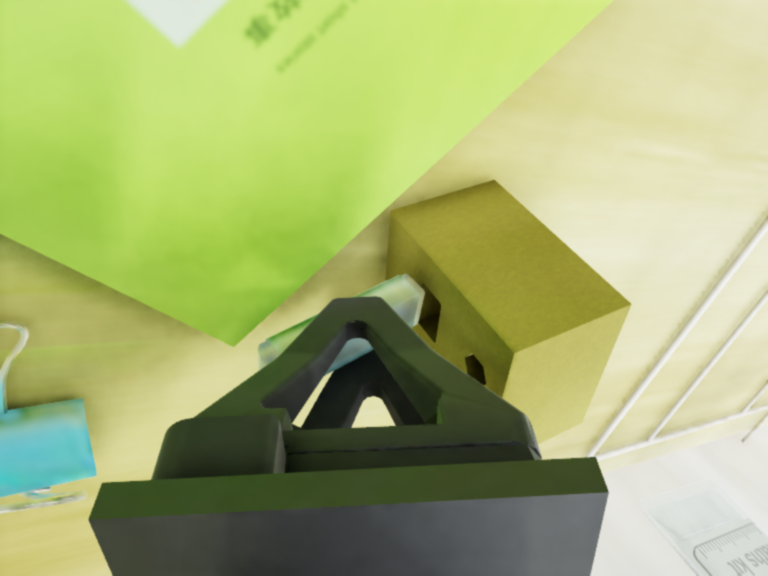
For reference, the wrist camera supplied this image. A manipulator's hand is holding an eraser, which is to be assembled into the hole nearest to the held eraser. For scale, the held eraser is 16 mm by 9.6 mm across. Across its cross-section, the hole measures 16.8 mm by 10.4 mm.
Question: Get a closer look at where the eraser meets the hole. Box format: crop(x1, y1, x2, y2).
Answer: crop(340, 240, 490, 390)
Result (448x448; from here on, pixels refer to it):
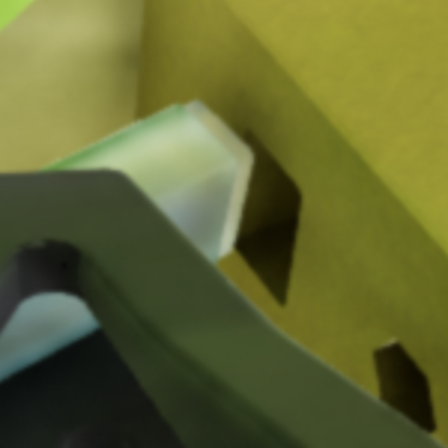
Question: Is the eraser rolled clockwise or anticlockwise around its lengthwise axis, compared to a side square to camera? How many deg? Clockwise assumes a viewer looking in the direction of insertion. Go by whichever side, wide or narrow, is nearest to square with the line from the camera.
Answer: Anticlockwise, 33°
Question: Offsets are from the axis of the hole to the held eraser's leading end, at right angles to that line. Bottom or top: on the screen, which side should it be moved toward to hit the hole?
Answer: bottom
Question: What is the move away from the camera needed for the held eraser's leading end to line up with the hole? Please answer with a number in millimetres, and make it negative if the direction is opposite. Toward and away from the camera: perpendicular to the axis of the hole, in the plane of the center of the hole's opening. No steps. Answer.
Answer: -2.1
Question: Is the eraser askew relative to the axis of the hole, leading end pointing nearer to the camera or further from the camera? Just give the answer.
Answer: Further
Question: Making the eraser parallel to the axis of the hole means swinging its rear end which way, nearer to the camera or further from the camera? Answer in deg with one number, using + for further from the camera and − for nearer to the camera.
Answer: 7
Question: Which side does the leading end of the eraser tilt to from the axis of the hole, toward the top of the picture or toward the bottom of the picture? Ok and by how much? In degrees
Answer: Up, 6°
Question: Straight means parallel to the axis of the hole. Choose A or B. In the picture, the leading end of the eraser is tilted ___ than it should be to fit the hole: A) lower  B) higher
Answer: B
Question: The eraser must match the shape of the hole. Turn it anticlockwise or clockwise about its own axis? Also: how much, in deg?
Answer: Anticlockwise, 4°
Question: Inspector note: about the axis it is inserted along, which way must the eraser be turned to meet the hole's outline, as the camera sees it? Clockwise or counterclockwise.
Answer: counterclockwise
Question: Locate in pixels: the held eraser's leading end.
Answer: [219, 174]
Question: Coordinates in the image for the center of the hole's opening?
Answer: [265, 219]
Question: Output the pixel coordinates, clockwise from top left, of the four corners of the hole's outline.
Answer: [246, 124], [303, 192], [284, 311], [231, 243]
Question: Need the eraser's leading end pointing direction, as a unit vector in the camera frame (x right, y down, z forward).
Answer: [0.79, -0.38, 0.49]
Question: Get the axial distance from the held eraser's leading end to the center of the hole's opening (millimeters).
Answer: 2.1 mm
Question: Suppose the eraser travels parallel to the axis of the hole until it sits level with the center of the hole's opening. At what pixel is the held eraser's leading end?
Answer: [237, 167]
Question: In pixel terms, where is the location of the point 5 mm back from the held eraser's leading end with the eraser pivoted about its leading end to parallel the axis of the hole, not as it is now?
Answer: [175, 189]
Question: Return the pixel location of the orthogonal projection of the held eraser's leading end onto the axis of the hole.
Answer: [247, 225]
